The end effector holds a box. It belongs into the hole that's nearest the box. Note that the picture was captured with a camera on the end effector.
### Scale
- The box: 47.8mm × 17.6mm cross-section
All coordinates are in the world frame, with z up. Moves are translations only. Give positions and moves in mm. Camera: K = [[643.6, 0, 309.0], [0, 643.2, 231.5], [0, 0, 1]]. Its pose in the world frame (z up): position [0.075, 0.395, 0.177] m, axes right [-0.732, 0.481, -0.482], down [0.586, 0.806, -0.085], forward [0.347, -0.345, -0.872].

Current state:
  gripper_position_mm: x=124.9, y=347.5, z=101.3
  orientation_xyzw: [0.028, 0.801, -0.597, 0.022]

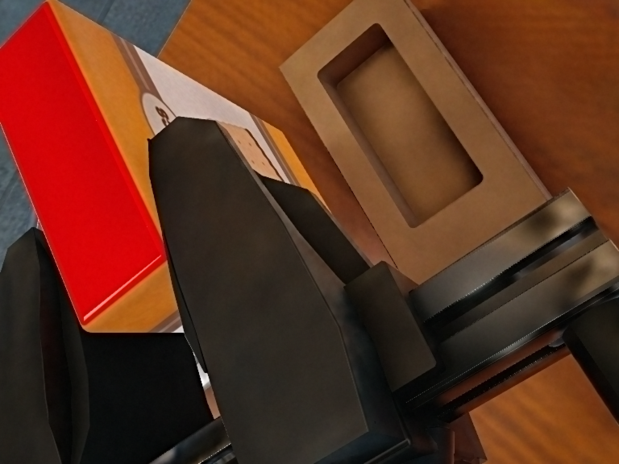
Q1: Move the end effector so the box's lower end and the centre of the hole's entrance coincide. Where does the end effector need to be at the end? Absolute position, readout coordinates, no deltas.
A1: x=95.4, y=333.9, z=84.3
